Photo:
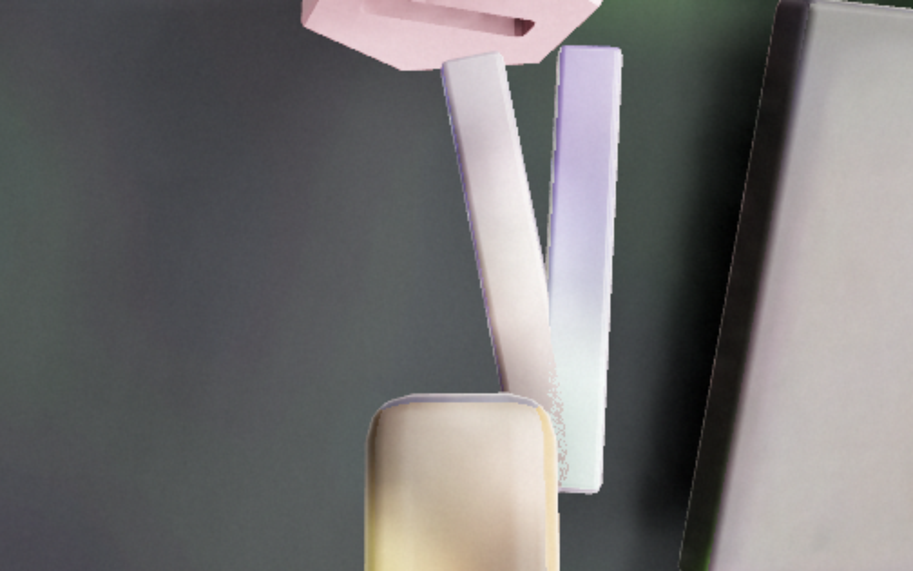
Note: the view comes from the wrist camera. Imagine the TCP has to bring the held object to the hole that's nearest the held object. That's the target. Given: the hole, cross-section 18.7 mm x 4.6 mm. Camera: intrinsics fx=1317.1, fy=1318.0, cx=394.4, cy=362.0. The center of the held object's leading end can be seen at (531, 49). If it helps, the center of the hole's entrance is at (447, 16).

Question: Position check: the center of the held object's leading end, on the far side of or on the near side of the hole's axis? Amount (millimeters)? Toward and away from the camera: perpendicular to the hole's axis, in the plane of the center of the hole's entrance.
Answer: near side, 11 mm

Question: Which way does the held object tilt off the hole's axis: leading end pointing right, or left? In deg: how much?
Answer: left, 1.4 degrees

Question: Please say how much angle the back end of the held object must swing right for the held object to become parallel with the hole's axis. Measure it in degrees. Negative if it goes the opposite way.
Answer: -1.4

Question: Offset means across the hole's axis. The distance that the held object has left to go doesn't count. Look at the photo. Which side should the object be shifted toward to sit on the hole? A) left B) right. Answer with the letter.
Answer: A

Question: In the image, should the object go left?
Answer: Yes

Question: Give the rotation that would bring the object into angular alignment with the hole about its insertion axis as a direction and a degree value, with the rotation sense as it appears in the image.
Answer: clockwise 21.4 deg

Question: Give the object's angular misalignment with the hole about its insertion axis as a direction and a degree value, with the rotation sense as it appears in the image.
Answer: anticlockwise 21.4 deg

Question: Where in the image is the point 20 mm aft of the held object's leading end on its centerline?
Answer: (533, 252)

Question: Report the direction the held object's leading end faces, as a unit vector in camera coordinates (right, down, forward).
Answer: [0.01, -0.98, 0.18]

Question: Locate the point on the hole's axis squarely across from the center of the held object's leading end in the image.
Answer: (445, 90)

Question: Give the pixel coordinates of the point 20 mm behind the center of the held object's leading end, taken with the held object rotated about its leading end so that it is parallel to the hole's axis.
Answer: (528, 253)

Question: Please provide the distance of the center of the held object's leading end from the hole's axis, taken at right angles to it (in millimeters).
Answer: 14 mm
